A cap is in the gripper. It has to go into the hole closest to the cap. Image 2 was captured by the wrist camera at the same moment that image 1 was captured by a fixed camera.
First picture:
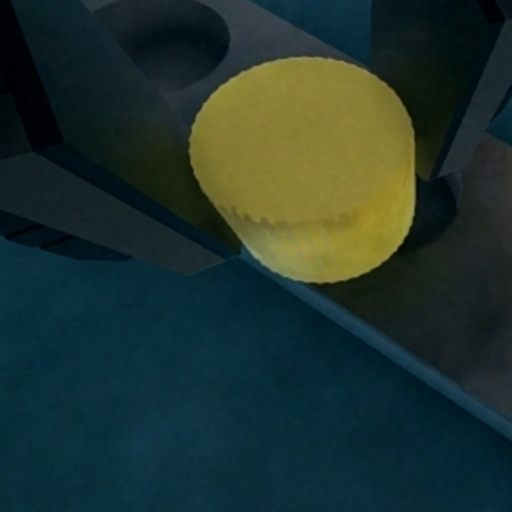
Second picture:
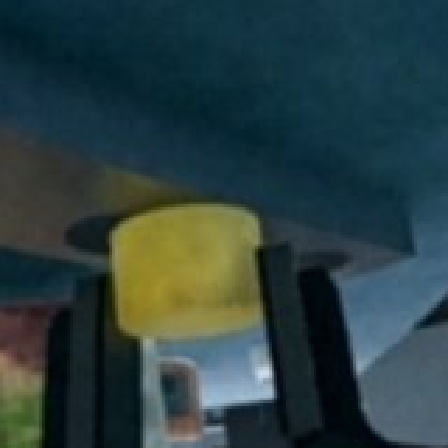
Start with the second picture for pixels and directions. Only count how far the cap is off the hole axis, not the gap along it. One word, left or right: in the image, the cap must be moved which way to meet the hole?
left

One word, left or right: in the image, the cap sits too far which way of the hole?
right

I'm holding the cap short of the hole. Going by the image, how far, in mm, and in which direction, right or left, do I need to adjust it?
9.6 mm, left

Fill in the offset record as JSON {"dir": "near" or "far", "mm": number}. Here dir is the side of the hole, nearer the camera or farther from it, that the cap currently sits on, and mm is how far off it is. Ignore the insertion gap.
{"dir": "near", "mm": 4.1}
